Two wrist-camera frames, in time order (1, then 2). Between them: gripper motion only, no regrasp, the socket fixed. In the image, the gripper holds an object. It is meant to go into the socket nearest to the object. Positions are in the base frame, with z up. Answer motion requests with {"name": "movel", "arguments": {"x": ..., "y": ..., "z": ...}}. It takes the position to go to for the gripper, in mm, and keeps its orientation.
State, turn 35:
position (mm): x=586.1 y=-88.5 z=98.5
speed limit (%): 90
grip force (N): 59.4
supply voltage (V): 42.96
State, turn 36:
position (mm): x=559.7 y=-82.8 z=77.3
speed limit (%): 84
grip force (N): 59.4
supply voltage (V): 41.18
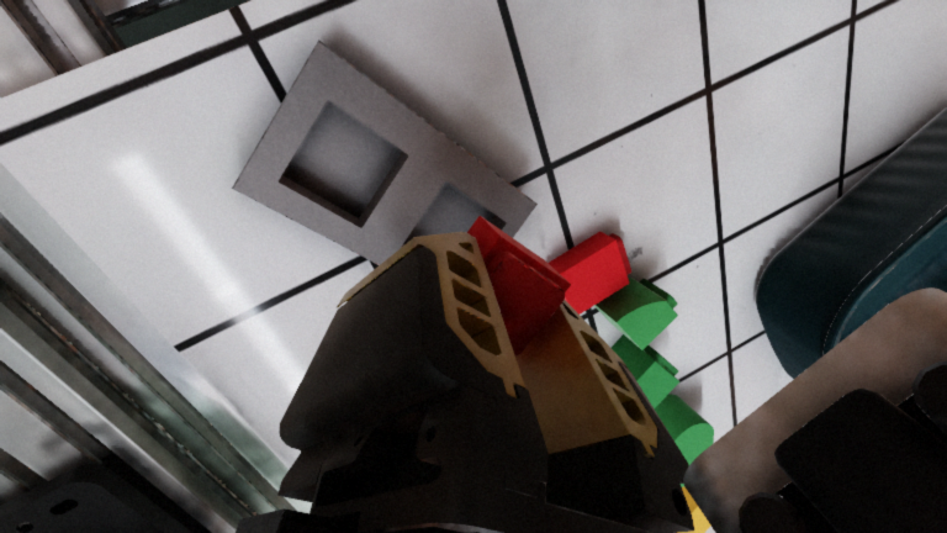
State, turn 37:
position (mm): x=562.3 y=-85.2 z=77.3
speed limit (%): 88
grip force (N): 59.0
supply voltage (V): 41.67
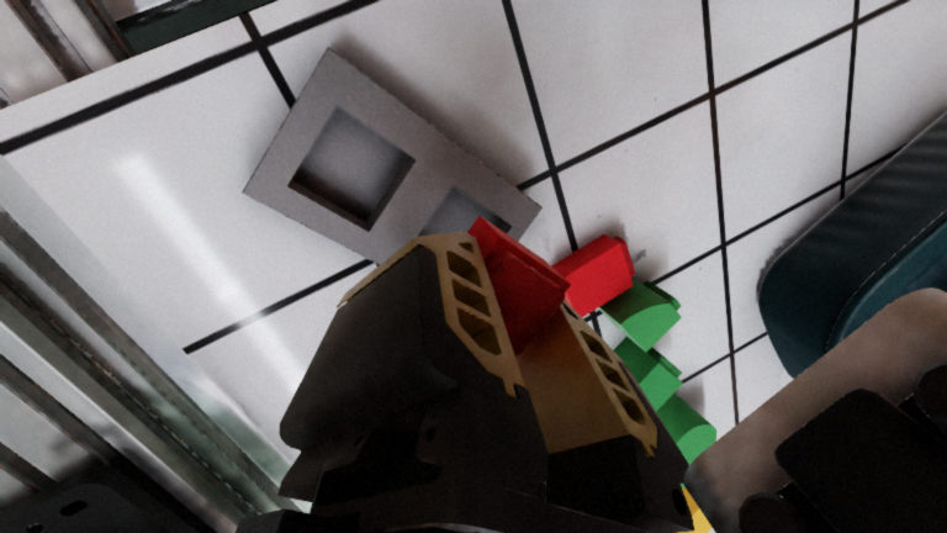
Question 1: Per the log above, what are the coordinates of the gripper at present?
x=562.3 y=-85.2 z=77.3

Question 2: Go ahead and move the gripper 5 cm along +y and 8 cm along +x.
{"name": "movel", "arguments": {"x": 642.3, "y": -35.2, "z": 77.3}}

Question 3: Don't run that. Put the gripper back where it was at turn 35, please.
{"name": "movel", "arguments": {"x": 586.1, "y": -88.5, "z": 98.5}}
